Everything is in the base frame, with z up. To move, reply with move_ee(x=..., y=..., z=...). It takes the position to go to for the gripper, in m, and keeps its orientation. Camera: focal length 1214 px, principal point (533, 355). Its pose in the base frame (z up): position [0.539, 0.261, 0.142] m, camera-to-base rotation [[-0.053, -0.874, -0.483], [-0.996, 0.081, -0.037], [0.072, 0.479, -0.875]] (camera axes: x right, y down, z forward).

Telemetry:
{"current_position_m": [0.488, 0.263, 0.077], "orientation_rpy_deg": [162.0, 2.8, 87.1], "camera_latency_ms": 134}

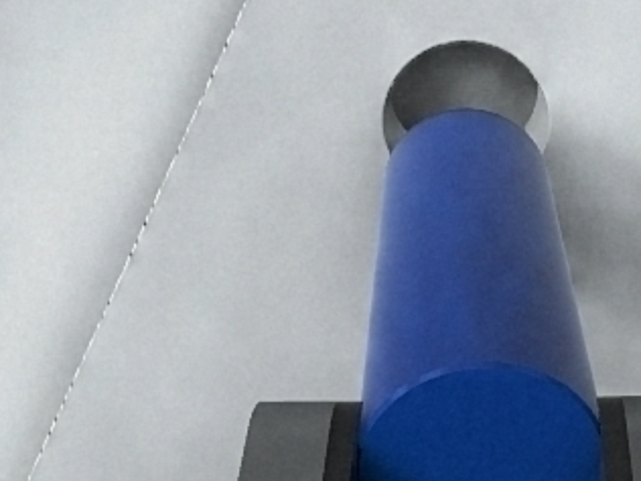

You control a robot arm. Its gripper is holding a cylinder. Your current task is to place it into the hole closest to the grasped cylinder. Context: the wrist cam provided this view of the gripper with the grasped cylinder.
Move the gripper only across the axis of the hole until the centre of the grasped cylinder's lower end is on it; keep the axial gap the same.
move_ee(x=0.491, y=0.263, z=0.077)
